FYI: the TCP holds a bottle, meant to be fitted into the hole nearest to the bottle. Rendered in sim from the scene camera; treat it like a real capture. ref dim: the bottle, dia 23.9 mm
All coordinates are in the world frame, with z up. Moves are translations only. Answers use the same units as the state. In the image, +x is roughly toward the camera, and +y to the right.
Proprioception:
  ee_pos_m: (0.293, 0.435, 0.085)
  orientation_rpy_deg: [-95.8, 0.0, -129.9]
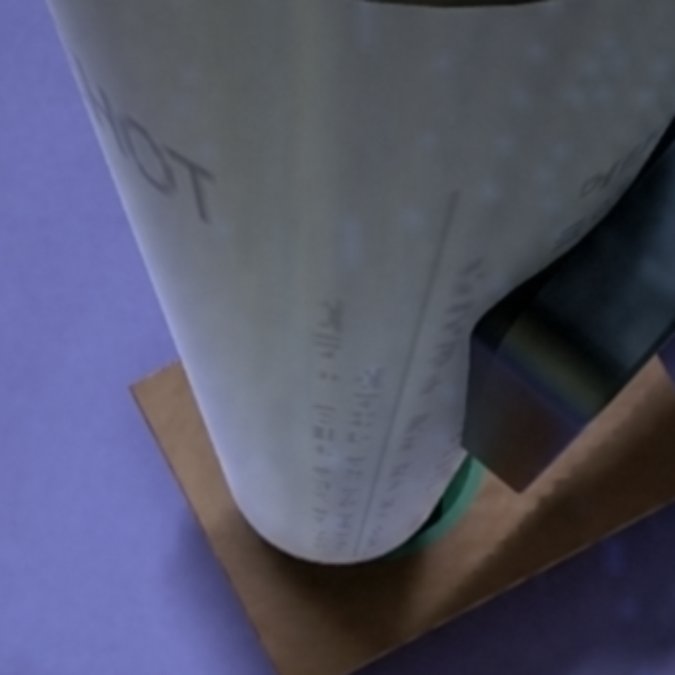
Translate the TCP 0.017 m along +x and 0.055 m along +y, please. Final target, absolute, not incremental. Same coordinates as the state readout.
(0.310, 0.490, 0.085)
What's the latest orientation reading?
[-95.8, 0.0, -129.9]
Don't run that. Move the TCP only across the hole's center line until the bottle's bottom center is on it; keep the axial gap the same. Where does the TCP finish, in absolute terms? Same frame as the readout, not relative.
(0.288, 0.439, 0.085)
